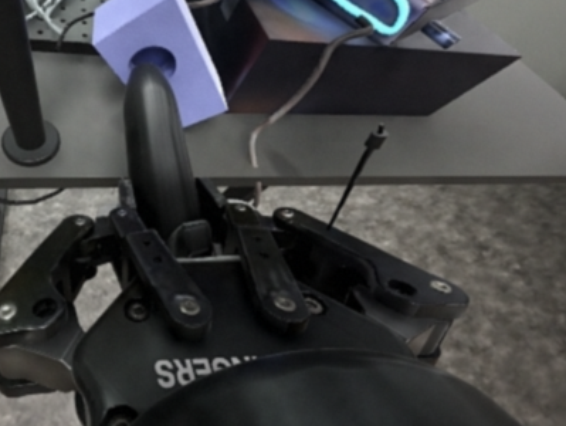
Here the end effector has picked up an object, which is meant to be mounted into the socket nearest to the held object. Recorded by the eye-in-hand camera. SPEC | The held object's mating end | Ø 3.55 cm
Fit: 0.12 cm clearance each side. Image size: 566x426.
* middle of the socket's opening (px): (151, 67)
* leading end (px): (145, 75)
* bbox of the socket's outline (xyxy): [127, 46, 176, 86]
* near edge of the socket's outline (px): (150, 46)
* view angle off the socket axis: 39°
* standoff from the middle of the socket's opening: 7.7 mm
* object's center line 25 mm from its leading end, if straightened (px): (146, 98)
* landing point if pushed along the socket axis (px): (144, 68)
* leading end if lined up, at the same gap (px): (152, 74)

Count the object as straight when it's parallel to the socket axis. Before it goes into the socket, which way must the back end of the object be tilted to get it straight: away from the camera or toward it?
The back end must be tilted 2° toward the camera.

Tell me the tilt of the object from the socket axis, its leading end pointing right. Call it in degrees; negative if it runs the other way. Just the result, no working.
-3

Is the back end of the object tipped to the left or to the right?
right
